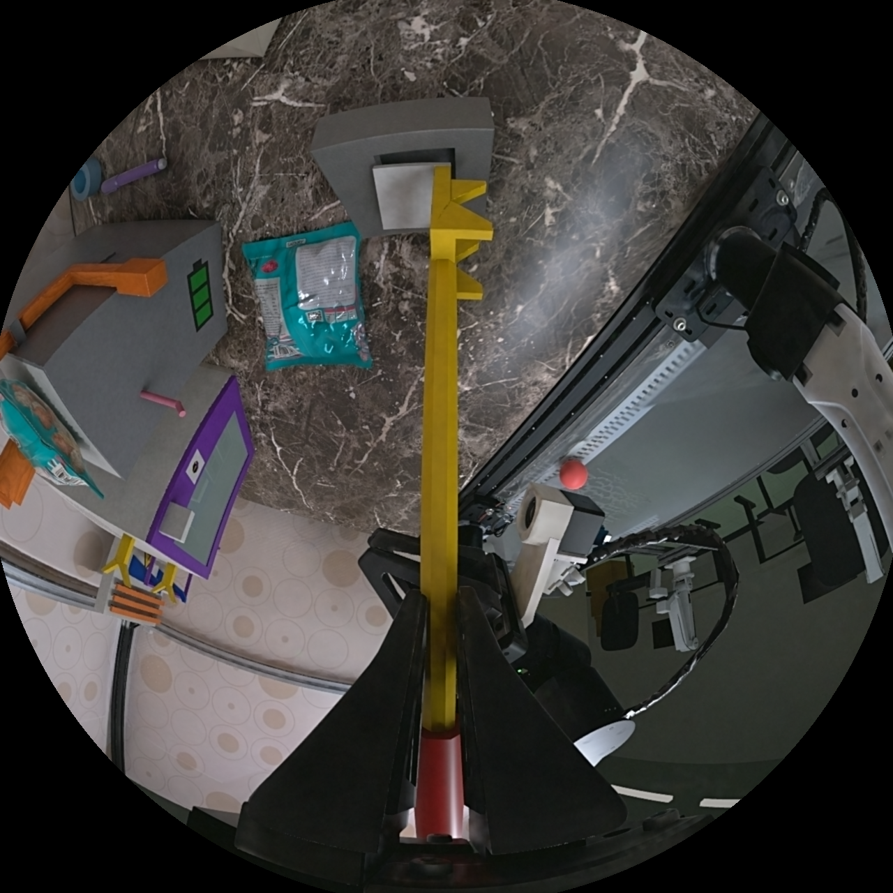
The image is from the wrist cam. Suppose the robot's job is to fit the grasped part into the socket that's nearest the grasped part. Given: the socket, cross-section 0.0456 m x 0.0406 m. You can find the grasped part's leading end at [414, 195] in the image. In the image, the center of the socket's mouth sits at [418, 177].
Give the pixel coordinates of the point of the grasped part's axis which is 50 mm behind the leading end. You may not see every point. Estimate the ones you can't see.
[406, 250]
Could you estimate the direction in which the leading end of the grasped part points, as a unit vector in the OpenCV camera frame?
[0.01, -0.98, 0.22]
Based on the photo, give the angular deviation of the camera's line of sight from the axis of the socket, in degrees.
47°
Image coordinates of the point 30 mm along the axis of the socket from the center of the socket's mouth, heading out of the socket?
[418, 217]
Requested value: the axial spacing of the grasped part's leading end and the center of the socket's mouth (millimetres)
10.2 mm
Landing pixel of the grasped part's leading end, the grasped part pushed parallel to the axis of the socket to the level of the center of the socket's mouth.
[414, 182]
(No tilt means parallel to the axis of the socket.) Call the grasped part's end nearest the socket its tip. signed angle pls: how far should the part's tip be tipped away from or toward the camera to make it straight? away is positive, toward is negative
-19°
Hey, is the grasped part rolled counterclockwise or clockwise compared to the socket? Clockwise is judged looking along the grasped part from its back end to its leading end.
clockwise
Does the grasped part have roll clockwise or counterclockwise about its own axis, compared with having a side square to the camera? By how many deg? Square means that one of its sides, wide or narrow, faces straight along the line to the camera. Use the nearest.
counterclockwise, 10°
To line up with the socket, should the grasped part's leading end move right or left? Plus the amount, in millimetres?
right, 2.4 mm
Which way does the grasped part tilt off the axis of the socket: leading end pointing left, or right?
right
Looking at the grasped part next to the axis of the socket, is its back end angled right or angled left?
left
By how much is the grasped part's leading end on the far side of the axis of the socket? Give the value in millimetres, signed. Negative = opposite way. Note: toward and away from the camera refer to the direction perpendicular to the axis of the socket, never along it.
5.1
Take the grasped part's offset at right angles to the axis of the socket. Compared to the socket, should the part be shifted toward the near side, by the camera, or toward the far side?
Toward the near side, 5.1 mm.
